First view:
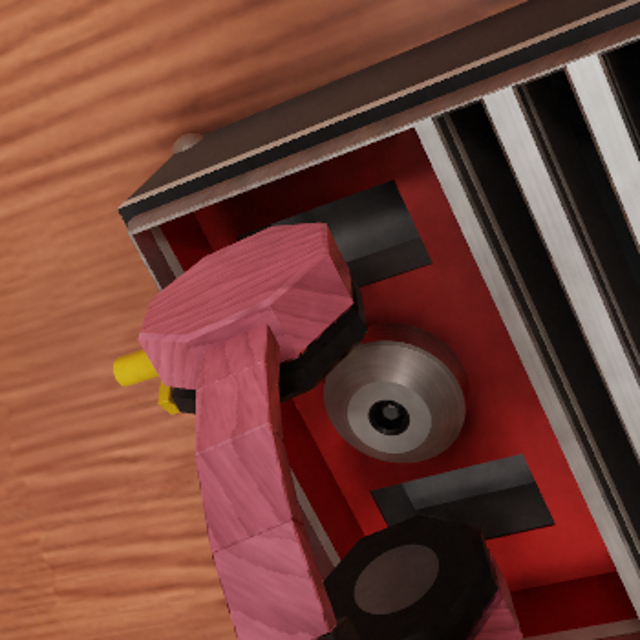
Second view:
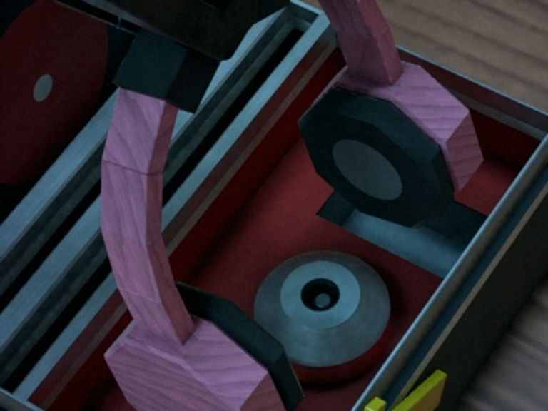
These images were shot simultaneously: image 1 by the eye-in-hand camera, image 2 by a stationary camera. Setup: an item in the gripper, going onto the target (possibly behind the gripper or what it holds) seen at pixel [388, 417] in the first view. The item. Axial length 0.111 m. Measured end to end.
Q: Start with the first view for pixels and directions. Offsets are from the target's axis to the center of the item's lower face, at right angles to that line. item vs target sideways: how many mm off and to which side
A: 12.2 mm, left
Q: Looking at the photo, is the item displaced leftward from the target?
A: Yes
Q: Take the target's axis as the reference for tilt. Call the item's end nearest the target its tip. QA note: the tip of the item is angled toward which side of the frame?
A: Left
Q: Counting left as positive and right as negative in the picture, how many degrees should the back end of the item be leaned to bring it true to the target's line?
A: 13°
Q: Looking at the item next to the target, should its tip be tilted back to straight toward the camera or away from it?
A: Its tip should be tilted back toward the camera.
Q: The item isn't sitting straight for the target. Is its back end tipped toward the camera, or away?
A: Toward
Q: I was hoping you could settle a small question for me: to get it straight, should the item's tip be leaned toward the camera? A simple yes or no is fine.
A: Yes
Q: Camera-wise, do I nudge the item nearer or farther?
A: farther
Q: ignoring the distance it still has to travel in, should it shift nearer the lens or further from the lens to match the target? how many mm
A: further from the lens, 2.0 mm
